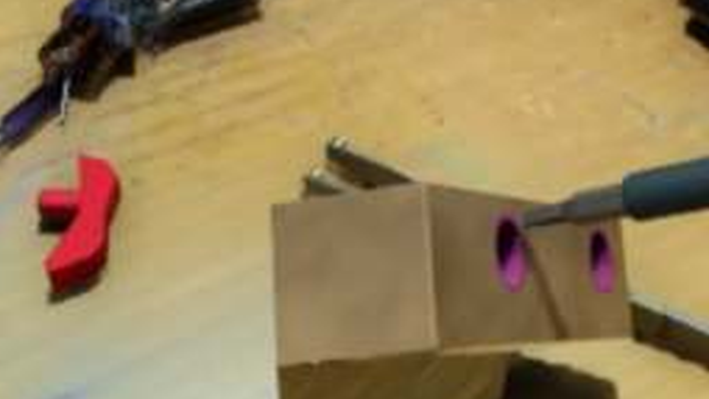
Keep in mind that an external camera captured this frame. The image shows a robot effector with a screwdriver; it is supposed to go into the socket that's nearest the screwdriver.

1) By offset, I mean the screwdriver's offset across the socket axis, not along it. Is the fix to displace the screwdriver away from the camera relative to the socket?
No

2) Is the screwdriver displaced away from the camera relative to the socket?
Yes

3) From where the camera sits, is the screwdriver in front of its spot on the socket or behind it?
behind

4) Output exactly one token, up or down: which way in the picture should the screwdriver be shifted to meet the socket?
down

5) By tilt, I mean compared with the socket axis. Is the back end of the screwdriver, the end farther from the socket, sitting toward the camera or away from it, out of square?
Toward the camera

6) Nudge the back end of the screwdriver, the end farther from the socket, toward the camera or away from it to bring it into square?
Away from it

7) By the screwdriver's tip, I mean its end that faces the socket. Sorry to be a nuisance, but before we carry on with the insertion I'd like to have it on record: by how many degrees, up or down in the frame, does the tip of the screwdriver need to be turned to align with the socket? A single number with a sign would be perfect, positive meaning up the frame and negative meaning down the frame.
+3°

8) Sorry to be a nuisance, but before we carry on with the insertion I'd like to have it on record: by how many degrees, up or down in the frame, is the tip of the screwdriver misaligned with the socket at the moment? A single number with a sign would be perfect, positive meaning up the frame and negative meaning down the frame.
-3°

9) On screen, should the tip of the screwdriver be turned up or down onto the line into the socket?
up
